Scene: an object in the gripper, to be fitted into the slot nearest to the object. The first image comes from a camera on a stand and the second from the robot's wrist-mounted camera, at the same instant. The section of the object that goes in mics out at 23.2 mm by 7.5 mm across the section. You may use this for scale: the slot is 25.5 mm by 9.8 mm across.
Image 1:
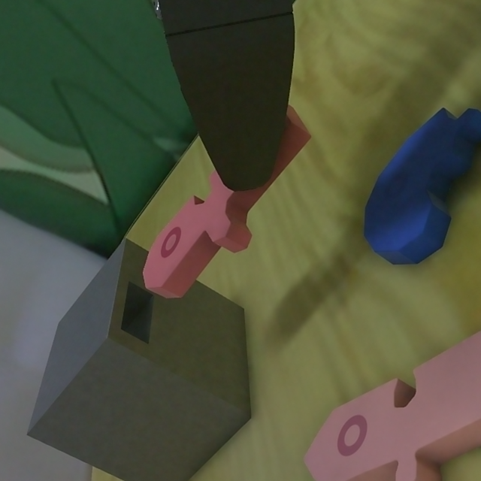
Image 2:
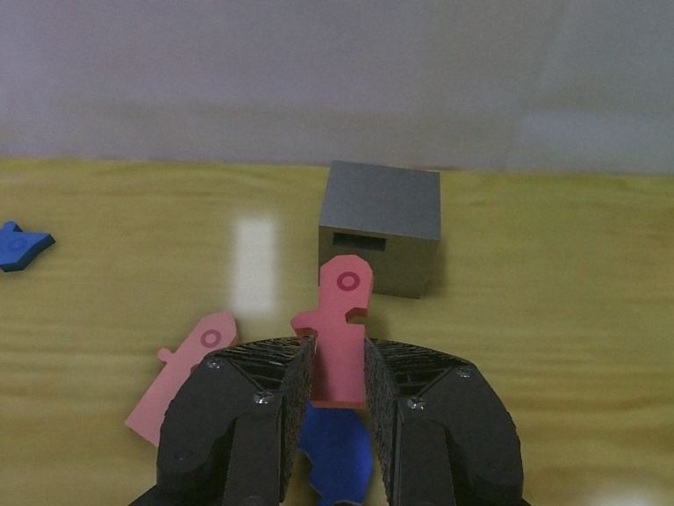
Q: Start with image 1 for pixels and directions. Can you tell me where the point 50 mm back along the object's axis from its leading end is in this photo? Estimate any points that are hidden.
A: (257, 158)
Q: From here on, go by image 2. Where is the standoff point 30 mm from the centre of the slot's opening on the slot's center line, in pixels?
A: (352, 294)
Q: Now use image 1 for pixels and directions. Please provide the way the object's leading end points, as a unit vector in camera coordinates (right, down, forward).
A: [-0.61, 0.72, 0.34]
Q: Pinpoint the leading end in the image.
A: (153, 285)
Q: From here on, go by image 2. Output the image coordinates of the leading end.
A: (347, 259)
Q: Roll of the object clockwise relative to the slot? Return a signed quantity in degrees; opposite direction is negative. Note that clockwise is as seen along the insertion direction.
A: -9.1
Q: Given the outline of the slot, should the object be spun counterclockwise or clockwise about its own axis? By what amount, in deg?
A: Clockwise, 9.1°
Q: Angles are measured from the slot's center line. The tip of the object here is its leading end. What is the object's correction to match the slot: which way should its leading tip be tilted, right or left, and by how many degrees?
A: Right, 3.3 degrees
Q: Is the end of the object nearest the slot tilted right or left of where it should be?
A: left
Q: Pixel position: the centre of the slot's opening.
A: (359, 241)
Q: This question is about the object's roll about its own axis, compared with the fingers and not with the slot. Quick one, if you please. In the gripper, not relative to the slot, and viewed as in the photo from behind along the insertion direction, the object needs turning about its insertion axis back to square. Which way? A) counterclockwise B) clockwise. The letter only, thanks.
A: B
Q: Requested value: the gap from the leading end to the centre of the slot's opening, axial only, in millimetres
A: 13.4 mm
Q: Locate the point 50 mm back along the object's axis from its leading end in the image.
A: (339, 364)
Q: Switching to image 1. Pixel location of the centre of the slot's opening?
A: (138, 311)
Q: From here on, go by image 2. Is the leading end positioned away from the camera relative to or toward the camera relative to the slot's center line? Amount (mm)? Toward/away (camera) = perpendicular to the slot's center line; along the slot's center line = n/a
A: Toward, 2.8 mm
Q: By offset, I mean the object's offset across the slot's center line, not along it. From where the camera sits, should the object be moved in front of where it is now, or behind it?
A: behind
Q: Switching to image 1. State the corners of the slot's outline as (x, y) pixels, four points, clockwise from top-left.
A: (128, 280), (154, 295), (148, 344), (120, 329)
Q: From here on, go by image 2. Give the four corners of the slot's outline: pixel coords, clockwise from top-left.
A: (332, 231), (387, 238), (384, 251), (332, 245)
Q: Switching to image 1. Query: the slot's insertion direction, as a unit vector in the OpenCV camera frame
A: [-0.60, 0.70, 0.39]
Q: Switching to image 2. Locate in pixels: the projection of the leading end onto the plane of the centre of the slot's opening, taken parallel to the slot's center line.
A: (350, 237)
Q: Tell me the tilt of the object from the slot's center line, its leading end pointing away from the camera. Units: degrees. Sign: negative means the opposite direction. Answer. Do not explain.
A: -0.4
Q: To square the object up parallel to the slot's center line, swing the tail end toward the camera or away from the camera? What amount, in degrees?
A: Toward, 0.4°
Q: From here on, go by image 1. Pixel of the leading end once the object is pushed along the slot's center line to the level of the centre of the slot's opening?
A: (129, 314)
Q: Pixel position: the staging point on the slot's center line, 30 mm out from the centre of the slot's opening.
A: (194, 244)
